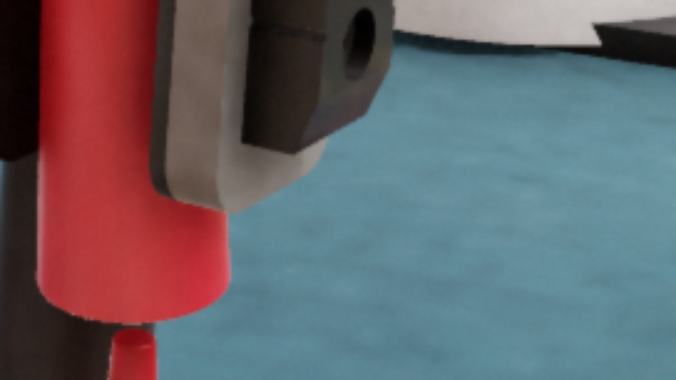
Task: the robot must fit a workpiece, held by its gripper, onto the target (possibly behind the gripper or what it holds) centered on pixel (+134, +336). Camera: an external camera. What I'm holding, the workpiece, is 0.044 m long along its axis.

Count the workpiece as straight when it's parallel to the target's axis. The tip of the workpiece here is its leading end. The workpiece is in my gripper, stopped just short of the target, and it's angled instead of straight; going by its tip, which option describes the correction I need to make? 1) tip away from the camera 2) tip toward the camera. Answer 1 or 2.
2
